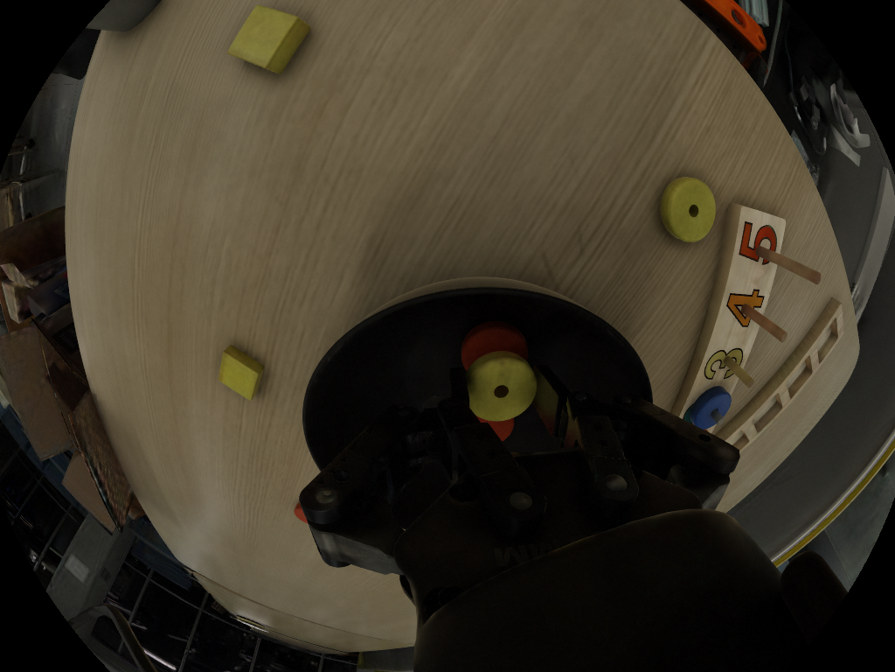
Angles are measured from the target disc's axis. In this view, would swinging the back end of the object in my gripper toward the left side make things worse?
No
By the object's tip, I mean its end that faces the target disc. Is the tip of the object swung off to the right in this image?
No.
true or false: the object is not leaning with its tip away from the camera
false
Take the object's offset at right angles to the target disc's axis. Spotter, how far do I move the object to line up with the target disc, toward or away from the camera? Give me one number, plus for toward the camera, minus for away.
+6.7 mm
